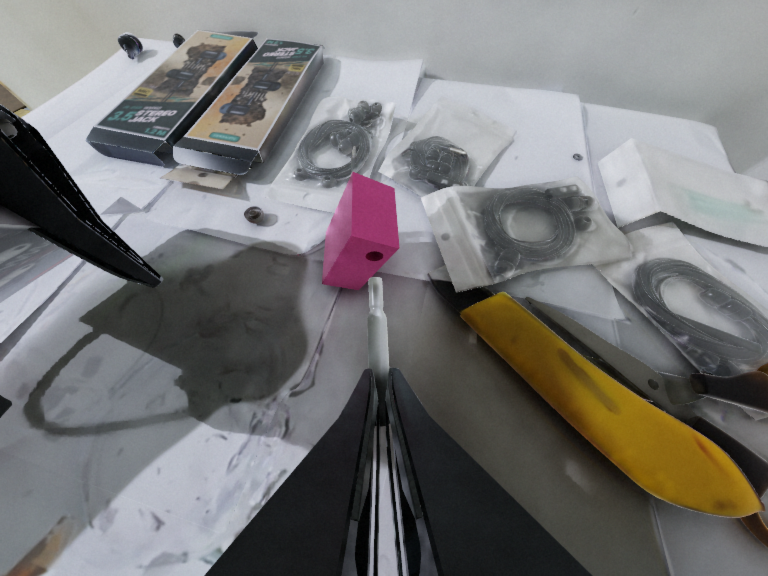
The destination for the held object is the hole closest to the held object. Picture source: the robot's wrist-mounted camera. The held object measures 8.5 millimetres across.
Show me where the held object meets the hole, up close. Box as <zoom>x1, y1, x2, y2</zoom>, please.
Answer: <zoom>280, 200, 450, 370</zoom>
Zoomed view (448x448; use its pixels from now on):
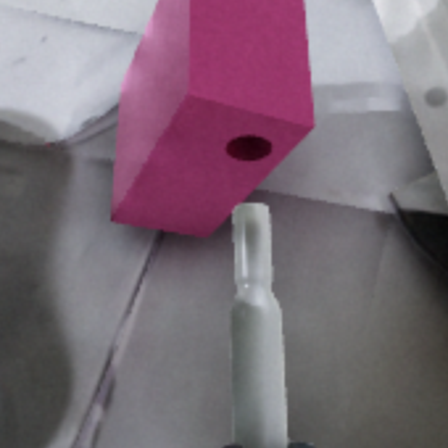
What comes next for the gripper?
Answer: Swing the held object's rear end 10° toward the camera, pivoting on its leading end. Shift the held object 9.4 mm away from the camera. Then push it straight in.
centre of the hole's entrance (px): [249, 148]
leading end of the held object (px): [250, 206]
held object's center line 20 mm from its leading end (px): [255, 322]
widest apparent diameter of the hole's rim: 47 px
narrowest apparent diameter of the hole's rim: 26 px
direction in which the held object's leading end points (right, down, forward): [-0.05, -0.97, 0.25]
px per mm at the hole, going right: 5.0
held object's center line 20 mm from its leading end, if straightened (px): [254, 318]
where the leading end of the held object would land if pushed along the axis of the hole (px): [248, 121]
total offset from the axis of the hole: 9.4 mm
